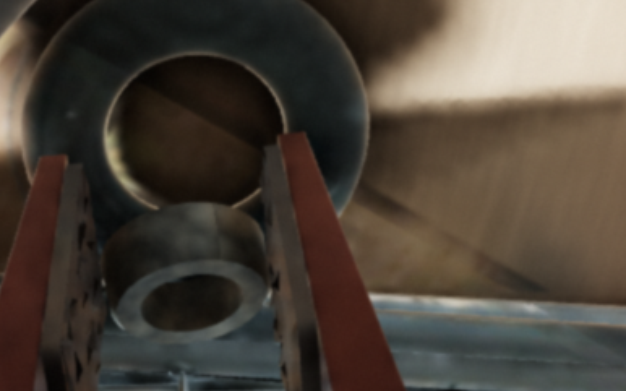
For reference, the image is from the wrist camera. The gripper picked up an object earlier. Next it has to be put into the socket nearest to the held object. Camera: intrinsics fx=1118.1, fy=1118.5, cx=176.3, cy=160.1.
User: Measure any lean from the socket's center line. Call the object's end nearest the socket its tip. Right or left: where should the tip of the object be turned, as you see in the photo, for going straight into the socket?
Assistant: right
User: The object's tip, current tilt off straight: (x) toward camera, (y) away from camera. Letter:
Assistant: x
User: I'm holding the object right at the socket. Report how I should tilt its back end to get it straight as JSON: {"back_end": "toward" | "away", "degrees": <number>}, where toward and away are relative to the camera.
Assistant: {"back_end": "toward", "degrees": 26}
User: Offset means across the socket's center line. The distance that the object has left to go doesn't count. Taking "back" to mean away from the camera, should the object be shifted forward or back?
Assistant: forward
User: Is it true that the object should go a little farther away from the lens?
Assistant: No
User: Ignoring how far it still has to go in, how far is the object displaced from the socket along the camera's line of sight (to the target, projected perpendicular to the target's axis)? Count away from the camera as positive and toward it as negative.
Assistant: +9.2 mm
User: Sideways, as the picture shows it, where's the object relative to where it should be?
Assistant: Too far left
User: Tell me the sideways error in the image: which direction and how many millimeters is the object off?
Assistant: Left, 3.4 mm
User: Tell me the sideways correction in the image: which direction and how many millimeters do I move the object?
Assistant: Right, 3.4 mm
